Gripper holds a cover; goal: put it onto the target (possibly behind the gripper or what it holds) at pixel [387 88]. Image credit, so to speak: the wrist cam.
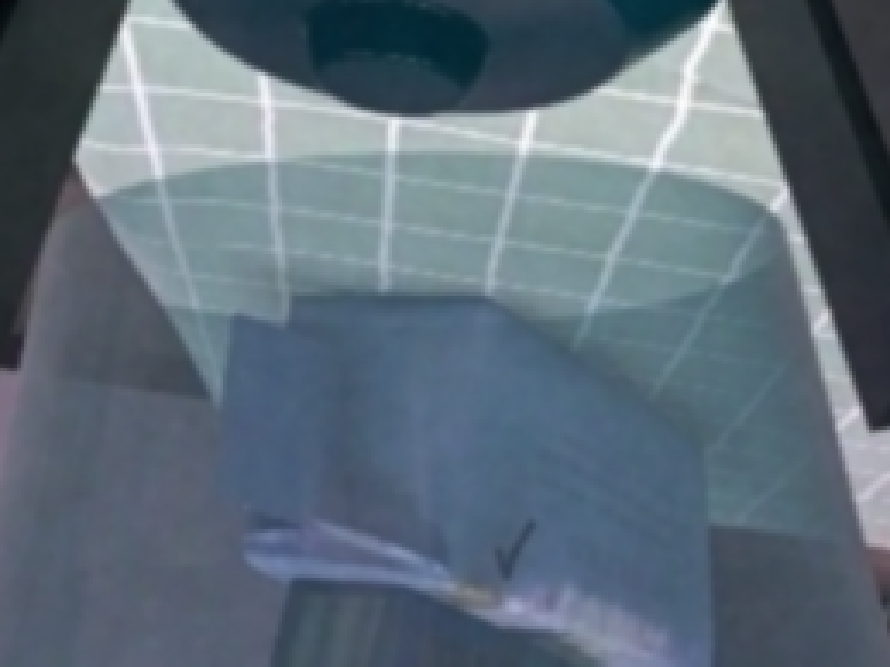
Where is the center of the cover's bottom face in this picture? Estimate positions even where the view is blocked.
[414, 254]
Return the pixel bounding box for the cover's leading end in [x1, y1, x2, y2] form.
[44, 150, 789, 324]
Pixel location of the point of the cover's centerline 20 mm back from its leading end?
[420, 603]
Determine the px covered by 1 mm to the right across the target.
15.8
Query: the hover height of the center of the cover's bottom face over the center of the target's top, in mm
7.2 mm
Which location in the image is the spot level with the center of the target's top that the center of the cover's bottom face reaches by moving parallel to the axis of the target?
[428, 148]
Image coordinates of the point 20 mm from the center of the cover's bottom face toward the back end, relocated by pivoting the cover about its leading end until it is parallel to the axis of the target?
[368, 596]
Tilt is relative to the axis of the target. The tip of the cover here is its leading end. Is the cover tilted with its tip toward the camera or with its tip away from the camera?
It's tilted 4° with its tip toward the camera.
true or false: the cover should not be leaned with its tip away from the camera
false
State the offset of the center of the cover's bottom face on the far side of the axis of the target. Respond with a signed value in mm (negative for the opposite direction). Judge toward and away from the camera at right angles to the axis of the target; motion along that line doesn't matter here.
9.3
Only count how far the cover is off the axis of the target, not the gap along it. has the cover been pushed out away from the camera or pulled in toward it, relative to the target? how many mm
pushed out away from the camera, 9.3 mm
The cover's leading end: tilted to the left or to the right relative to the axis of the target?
left
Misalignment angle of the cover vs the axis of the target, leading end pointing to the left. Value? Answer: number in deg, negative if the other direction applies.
9
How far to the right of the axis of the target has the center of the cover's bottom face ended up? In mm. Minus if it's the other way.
3.2
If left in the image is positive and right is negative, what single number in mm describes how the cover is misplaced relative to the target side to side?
-3.2 mm
